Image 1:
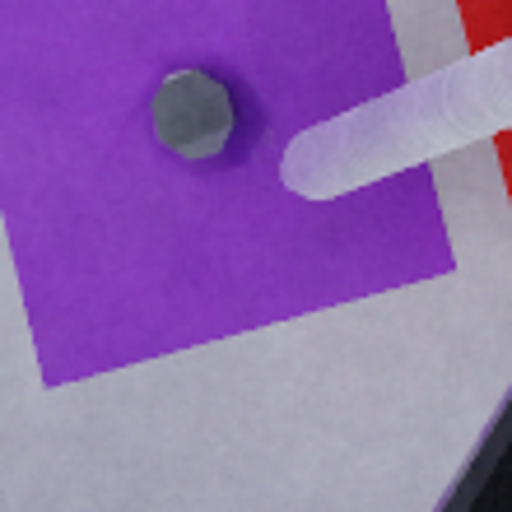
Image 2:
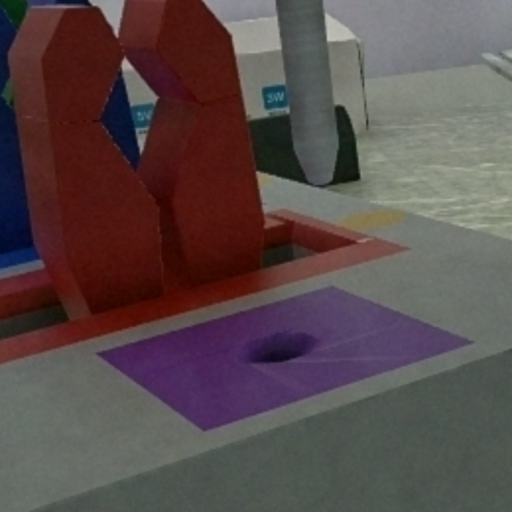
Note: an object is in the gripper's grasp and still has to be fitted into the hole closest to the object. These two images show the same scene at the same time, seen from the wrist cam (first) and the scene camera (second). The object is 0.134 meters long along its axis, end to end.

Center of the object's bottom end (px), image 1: (297, 173)
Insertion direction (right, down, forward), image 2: [0.11, 0.90, 0.43]
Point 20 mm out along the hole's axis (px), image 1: (314, 60)
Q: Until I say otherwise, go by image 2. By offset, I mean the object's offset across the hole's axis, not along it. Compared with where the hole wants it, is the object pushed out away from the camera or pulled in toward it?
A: Pushed out
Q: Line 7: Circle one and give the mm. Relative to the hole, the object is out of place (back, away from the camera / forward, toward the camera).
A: Back, away from the camera, 0.7 mm
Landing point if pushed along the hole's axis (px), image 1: (195, 212)
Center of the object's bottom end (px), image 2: (320, 182)
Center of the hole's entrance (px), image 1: (204, 109)
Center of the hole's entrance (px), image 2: (277, 348)
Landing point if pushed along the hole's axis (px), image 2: (341, 336)
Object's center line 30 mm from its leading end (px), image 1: (467, 101)
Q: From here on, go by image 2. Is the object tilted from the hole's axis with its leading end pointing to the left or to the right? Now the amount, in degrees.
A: Left, 1°
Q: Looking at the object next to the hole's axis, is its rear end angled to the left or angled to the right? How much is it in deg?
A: Right, 1°
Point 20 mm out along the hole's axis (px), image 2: (250, 180)
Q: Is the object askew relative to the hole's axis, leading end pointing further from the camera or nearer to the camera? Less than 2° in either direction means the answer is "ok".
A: Further
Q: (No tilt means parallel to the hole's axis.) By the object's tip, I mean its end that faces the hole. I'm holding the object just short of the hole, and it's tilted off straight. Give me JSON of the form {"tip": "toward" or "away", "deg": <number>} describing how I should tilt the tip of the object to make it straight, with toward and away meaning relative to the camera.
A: {"tip": "toward", "deg": 3}
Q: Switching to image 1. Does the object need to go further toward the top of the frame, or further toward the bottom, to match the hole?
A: Further toward the top
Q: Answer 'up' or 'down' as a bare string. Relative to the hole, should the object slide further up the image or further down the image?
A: up
